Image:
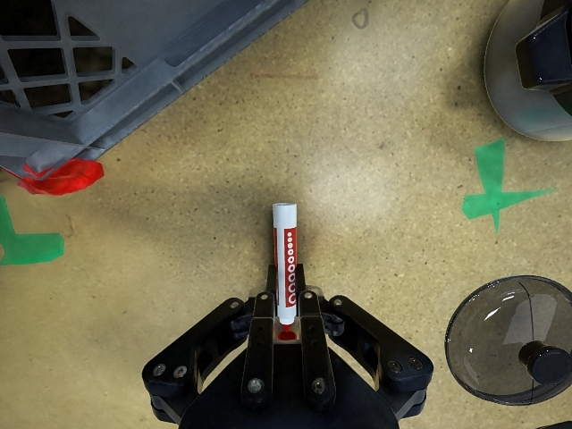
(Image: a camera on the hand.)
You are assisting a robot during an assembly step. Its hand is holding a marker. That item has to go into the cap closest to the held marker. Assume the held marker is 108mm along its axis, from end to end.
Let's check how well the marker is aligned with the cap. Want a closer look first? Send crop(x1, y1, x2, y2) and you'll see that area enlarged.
crop(230, 260, 330, 360)
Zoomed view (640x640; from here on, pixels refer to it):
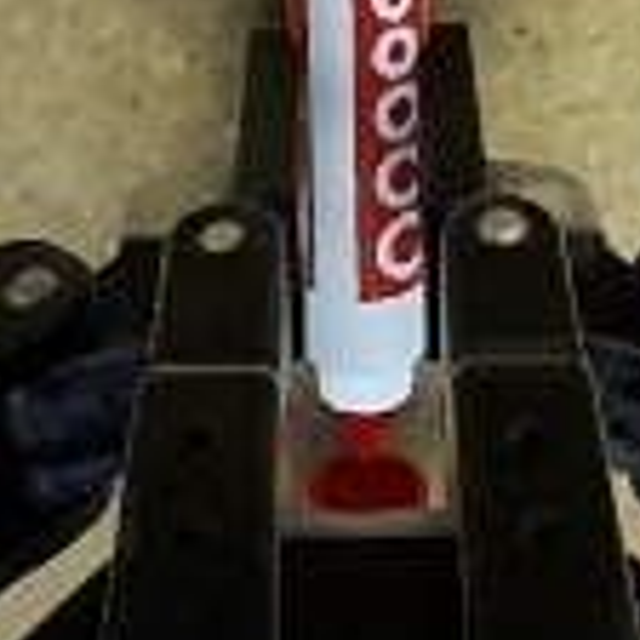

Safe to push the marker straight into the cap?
Not yet. Move the marker 1.6 mm further from the camera. Then guide it straight in.
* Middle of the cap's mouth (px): (367, 486)
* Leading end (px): (366, 452)
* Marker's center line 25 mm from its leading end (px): (363, 277)
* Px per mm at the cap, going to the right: 7.5
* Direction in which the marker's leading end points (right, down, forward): [0.02, 0.99, 0.16]
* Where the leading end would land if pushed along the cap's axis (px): (367, 495)
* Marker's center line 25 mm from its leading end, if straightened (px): (361, 276)
